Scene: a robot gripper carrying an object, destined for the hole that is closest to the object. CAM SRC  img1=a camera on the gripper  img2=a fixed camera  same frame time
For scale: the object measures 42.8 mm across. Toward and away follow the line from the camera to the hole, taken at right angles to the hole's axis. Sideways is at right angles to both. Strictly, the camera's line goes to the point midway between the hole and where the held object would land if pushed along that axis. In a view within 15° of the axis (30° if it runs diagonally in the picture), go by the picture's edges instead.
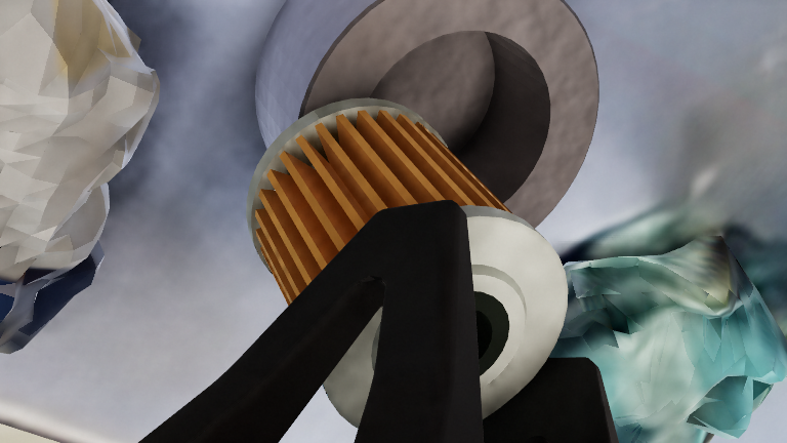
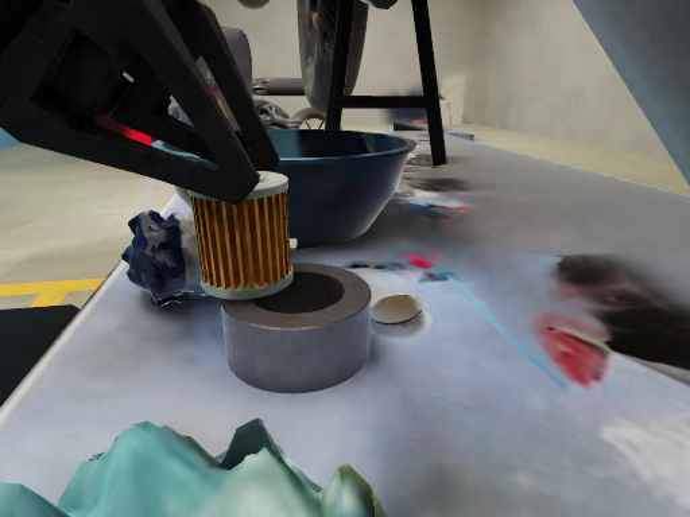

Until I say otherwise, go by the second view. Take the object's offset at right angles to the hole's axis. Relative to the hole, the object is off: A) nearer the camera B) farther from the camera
B

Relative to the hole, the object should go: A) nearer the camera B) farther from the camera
A

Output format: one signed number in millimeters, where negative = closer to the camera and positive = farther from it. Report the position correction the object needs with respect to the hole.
-12.2

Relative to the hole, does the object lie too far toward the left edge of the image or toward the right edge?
It lies too far toward the left edge.

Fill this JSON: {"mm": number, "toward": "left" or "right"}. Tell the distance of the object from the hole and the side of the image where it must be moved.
{"mm": 22.4, "toward": "right"}

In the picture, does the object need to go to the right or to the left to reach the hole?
It needs to go to the right.
